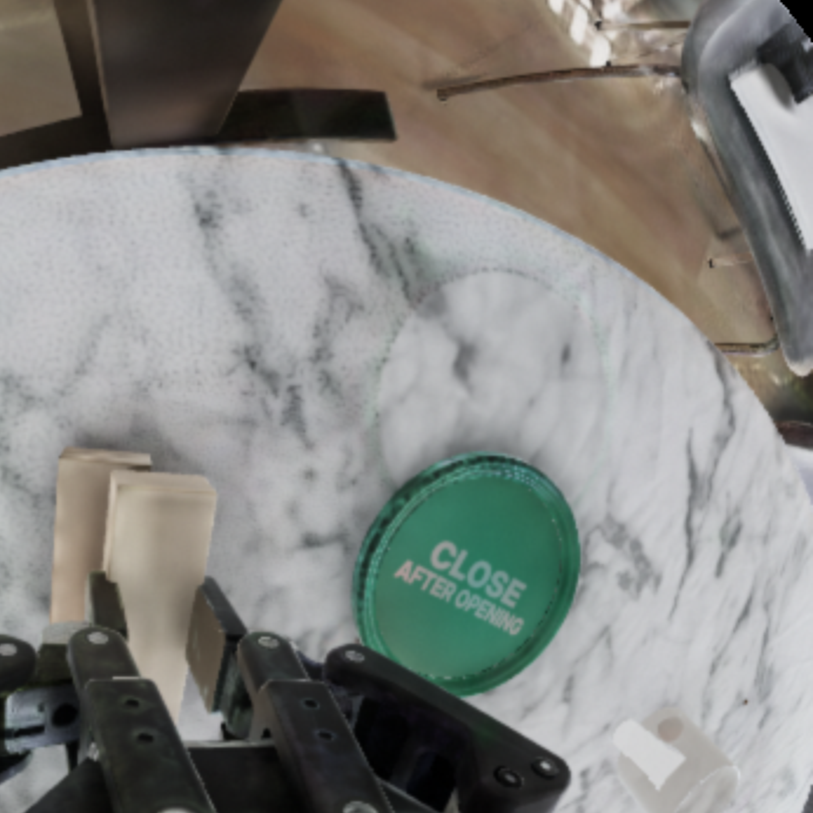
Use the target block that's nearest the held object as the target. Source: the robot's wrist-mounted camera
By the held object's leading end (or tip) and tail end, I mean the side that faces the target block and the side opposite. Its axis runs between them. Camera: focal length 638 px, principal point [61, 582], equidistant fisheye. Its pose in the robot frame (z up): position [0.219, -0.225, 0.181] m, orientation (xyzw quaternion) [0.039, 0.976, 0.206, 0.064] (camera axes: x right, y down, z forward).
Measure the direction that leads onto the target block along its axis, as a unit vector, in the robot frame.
[0.00, 0.00, -1.00]
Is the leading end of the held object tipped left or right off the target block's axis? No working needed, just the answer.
left
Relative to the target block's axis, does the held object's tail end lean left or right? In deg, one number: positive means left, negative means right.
-7.5
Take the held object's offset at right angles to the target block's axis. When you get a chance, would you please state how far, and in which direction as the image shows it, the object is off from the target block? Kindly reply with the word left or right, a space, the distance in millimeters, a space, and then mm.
right 14 mm
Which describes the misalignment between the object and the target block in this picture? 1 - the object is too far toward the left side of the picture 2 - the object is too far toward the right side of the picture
2
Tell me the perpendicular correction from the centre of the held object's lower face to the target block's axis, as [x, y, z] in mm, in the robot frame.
[13.6, -3.0, 0.0]
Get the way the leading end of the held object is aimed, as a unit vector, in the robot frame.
[0.13, -0.05, -0.99]
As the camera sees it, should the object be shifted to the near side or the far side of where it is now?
the near side
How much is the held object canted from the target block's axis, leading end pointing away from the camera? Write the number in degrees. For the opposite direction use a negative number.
-1.8
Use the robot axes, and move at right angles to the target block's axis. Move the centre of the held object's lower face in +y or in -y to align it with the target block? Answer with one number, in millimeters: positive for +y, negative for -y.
-3
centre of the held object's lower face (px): [142, 600]
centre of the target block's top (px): [94, 589]
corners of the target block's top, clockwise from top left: [57, 455], [153, 464], [126, 702], [44, 694]
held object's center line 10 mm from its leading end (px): [147, 617]
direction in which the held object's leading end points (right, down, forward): [-0.02, -0.44, 0.90]
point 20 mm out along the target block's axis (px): [90, 621]
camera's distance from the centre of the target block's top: 18.3 cm
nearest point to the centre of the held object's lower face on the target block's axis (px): [94, 593]
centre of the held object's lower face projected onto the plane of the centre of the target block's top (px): [142, 596]
